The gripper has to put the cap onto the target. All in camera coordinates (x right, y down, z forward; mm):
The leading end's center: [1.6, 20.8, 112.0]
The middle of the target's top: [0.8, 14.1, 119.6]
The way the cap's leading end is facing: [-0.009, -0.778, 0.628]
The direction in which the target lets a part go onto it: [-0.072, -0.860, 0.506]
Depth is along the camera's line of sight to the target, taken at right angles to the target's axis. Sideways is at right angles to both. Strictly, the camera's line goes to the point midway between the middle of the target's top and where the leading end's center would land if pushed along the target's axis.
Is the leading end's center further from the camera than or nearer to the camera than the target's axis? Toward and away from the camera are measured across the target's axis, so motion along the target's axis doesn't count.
nearer
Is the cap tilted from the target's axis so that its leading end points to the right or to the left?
right
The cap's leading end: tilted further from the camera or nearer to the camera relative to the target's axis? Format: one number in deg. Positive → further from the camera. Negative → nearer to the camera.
+9
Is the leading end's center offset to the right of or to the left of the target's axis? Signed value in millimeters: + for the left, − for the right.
-0.3
